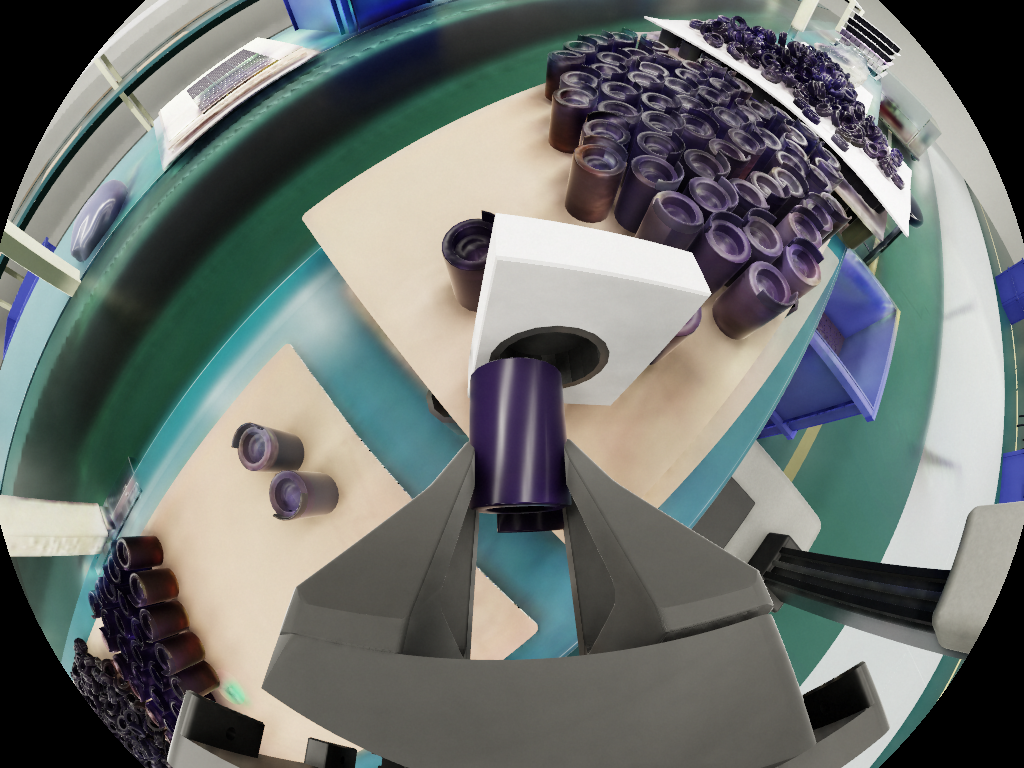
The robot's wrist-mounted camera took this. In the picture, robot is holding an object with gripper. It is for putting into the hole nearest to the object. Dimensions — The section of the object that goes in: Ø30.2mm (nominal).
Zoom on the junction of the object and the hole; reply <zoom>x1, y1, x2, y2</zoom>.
<zoom>380, 320, 660, 600</zoom>
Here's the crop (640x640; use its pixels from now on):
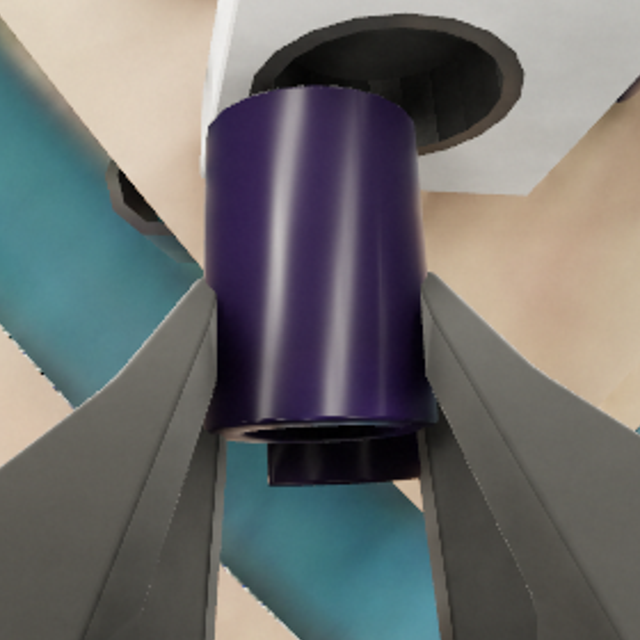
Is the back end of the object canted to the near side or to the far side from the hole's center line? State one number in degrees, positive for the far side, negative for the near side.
3
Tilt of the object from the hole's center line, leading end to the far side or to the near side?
near side
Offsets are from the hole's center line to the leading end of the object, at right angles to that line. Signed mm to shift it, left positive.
-12 mm
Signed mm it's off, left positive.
12 mm
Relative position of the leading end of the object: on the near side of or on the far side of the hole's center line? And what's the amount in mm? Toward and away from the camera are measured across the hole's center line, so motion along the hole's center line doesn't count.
far side, 2 mm
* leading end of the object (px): (310, 133)
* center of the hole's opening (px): (387, 97)
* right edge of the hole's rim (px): (503, 90)
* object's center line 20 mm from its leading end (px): (315, 265)
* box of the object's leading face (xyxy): [205, 82, 413, 174]
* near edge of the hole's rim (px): (387, 27)
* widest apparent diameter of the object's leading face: 209 px
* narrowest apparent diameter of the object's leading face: 92 px
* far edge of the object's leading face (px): (317, 174)
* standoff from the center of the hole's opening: 4 mm
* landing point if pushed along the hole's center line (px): (309, 111)
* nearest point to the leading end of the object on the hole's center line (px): (389, 120)
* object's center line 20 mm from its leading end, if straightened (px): (315, 262)
